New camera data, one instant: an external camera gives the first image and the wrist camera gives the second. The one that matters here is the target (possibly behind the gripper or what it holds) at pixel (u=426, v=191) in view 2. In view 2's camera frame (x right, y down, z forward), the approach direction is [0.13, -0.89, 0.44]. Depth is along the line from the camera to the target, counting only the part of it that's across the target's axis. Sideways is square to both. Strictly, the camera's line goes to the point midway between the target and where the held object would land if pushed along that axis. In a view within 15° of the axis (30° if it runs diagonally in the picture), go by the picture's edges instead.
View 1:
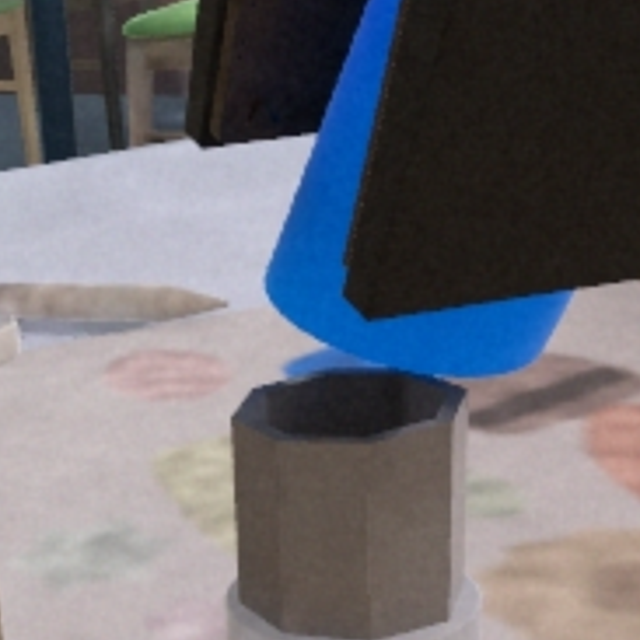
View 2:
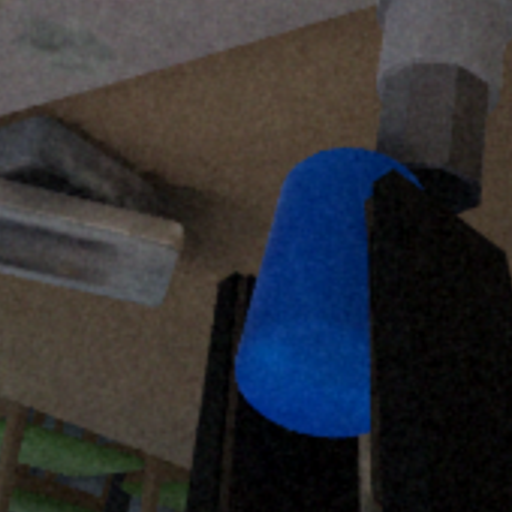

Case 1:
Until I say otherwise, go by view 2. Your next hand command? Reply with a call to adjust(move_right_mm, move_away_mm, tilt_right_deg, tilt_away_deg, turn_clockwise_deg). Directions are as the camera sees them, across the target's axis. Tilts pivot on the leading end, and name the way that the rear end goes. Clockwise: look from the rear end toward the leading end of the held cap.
adjust(11.3, 0.5, 0, 21, 0)
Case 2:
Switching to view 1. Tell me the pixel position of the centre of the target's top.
(346, 403)
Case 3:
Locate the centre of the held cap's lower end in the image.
(399, 310)
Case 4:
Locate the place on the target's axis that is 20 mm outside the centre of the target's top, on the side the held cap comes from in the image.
(344, 180)
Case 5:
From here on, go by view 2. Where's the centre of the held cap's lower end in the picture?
(354, 206)
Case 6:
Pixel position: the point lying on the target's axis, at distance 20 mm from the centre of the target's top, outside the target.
(413, 303)
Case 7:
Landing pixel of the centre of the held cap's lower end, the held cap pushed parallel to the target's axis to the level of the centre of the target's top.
(358, 180)
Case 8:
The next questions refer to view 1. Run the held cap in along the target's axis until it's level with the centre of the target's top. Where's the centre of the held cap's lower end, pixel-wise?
(398, 359)
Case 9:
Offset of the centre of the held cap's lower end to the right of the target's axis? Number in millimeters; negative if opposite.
4.2
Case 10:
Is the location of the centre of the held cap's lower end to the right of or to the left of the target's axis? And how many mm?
4.2 mm right
